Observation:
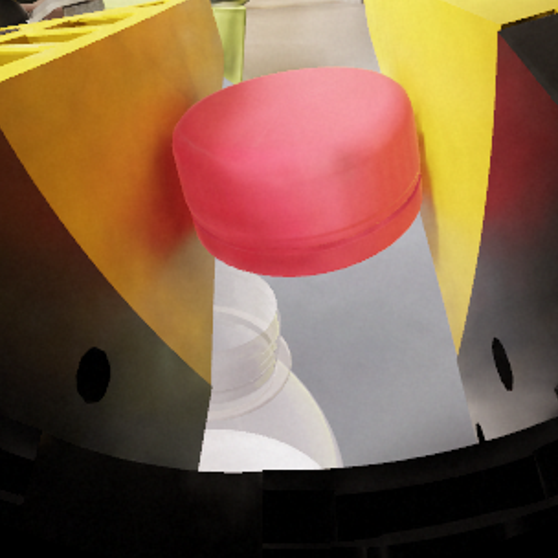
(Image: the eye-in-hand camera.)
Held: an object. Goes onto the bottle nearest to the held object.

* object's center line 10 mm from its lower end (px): (296, 147)
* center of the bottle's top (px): (199, 312)
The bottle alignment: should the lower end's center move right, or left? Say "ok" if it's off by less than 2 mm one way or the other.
left
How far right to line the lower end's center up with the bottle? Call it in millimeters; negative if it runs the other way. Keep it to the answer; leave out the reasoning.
-17
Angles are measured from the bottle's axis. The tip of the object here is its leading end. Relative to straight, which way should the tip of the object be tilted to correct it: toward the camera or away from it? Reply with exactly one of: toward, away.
toward
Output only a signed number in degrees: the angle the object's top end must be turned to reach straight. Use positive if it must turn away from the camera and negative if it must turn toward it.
2
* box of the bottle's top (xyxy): [118, 269, 280, 366]
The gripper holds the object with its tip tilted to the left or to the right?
The tip is tilted to the right.
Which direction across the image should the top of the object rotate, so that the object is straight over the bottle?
Right
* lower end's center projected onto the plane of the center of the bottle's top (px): (299, 347)
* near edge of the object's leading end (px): (324, 275)
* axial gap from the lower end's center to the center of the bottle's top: 31 mm
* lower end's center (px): (308, 206)
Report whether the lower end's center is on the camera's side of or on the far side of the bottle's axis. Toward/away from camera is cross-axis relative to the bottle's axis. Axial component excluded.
camera's side
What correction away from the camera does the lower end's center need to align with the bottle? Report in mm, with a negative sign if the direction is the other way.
9
